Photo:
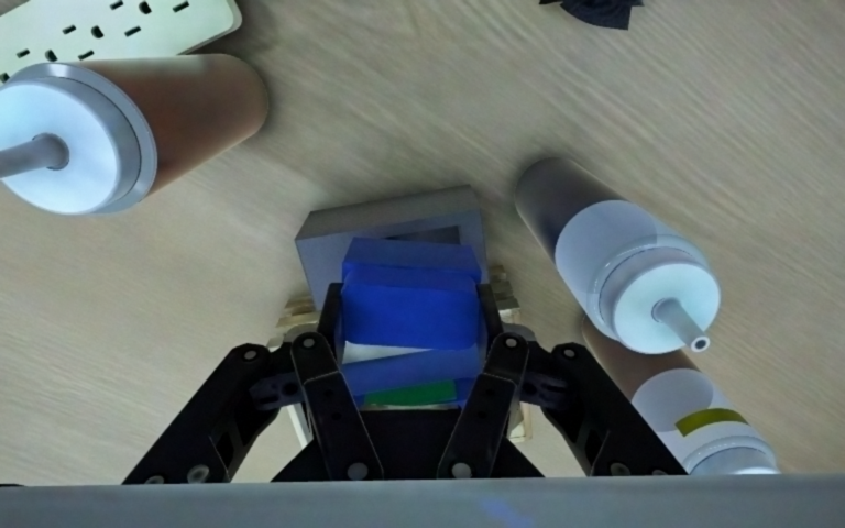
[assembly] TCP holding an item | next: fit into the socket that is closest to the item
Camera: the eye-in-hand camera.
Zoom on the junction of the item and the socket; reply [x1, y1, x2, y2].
[320, 180, 520, 380]
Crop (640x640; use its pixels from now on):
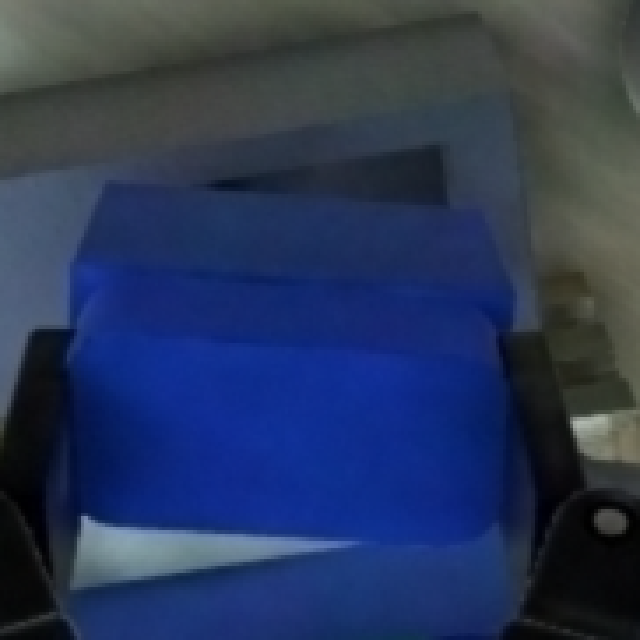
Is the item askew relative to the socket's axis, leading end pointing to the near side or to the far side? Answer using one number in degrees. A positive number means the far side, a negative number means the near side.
+5
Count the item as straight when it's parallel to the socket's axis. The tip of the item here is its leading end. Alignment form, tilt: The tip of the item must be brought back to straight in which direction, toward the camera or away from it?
The tip must be brought back 5° toward the camera.
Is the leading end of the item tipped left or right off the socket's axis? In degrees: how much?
Right, 1°
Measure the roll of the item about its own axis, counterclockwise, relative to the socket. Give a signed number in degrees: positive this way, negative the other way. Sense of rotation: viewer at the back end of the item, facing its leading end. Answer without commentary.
-15
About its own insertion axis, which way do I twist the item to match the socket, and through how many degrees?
Counterclockwise, through 15 degrees.
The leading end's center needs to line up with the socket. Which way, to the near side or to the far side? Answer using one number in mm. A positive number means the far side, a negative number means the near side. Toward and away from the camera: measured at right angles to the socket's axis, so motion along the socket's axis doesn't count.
+5.2
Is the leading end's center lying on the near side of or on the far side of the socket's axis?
Near side
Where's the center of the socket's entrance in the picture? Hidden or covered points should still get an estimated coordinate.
[289, 251]
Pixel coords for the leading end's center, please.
[288, 284]
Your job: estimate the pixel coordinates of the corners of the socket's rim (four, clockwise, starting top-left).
[99, 201], [449, 141], [471, 300], [138, 355]
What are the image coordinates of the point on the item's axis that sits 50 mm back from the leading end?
[287, 416]
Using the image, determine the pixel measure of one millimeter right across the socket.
5.5
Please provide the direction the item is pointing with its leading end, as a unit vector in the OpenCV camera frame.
[-0.02, -0.35, 0.94]
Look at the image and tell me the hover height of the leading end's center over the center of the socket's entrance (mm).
24.3 mm
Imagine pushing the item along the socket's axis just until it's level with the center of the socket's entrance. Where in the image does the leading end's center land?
[287, 225]
